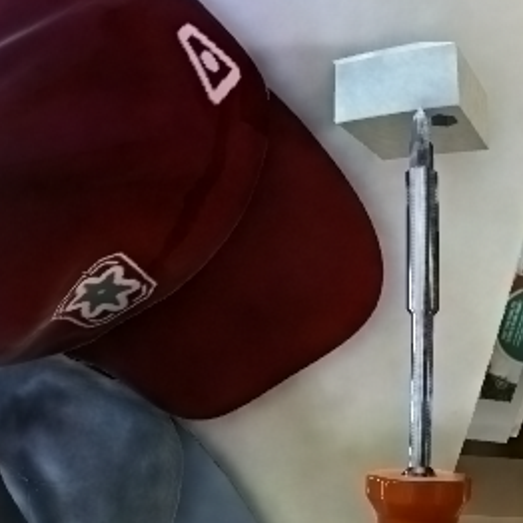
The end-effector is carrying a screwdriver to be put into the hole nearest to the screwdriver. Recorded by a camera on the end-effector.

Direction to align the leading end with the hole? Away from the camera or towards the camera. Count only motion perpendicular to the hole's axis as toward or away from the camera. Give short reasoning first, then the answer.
Leading end at x=420, y=107, hole at x=442, y=120
Gap along the axis ≈ 5.8 mm
Pushed straight in, it lands at x=419, y=91
Its miss has a component of 29.1 px towards the camera
Scale that way ≈ 1.4 px/mm
Offset = 29.1 / 1.4 = 20.8 mm
So: away
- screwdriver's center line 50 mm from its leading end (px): x=422, y=267
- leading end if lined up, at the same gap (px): x=442, y=136
